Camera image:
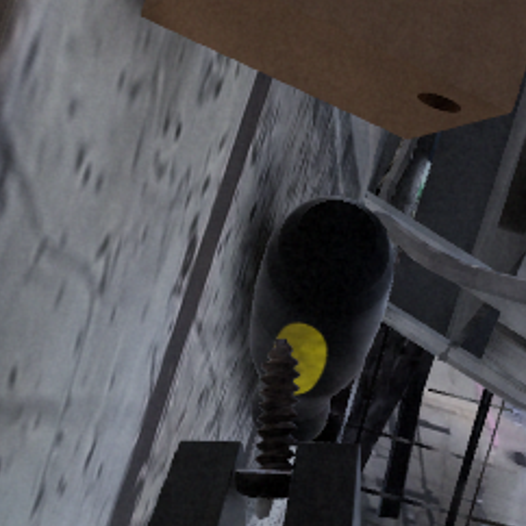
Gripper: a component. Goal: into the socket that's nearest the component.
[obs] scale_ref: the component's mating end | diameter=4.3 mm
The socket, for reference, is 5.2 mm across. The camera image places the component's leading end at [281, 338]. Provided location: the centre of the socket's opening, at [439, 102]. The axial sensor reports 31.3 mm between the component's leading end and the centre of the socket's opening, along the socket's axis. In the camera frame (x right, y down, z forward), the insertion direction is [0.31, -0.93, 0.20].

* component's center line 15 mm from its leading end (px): [272, 480]
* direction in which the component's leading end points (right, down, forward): [0.05, -0.98, 0.18]
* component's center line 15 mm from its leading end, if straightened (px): [235, 473]
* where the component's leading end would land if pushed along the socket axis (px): [371, 73]
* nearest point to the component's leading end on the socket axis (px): [352, 365]

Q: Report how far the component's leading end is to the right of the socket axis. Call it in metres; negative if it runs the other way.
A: -0.0082

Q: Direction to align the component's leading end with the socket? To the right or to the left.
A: right

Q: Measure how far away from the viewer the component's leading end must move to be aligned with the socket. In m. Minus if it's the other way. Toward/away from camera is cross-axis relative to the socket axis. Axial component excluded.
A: 0.0023

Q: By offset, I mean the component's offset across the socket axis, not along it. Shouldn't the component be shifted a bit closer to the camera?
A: No

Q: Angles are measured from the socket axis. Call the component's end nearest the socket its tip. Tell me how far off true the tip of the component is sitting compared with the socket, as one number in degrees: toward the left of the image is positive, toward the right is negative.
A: 15°

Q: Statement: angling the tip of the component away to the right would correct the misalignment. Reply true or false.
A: true
